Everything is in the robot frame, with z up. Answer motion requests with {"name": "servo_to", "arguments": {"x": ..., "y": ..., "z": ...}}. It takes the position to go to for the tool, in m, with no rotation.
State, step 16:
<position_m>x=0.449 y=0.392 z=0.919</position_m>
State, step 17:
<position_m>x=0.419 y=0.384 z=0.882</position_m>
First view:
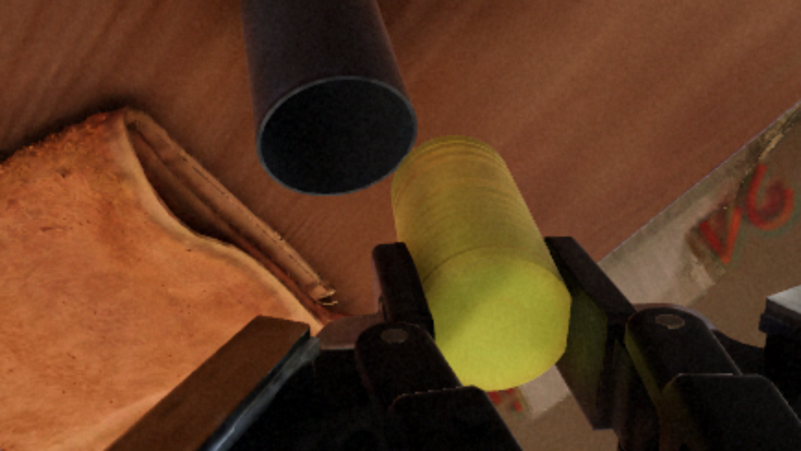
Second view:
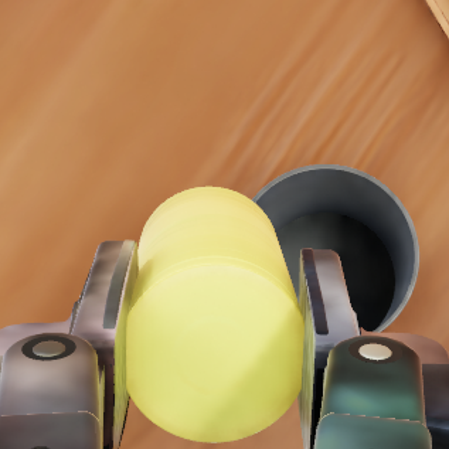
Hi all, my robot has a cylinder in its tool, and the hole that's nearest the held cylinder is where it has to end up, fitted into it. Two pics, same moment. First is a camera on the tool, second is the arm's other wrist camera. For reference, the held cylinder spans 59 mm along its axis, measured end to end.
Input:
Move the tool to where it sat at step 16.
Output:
{"name": "servo_to", "arguments": {"x": 0.449, "y": 0.392, "z": 0.919}}
